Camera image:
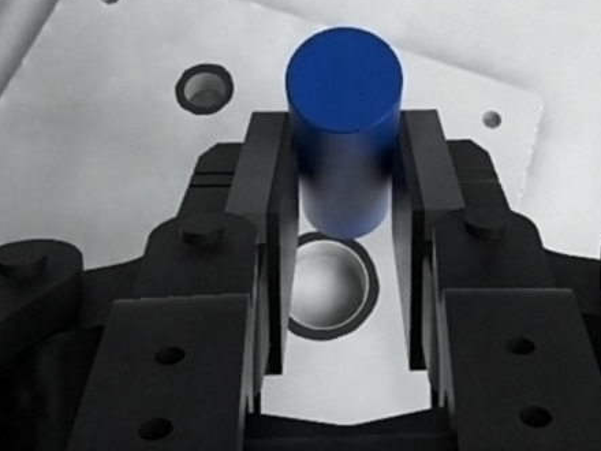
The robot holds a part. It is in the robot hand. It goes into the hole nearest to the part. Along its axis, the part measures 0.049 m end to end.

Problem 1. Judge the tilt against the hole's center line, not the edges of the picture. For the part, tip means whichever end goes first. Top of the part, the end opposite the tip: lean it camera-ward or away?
Away

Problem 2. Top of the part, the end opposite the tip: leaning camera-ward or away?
Camera-ward

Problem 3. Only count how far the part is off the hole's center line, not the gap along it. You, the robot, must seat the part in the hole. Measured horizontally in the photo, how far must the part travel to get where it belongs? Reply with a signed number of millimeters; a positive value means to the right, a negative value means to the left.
-2.2 mm

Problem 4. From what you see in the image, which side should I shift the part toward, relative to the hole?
The left

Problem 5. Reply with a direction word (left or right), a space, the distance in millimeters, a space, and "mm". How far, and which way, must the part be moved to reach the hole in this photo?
left 2.2 mm

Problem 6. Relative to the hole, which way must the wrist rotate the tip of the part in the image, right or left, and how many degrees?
Left, 3 degrees

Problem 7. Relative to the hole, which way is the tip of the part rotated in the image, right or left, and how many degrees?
Right, 3 degrees

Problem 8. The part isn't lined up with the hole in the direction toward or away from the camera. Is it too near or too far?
Too far

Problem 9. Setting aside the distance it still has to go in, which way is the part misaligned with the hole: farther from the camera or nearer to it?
Farther
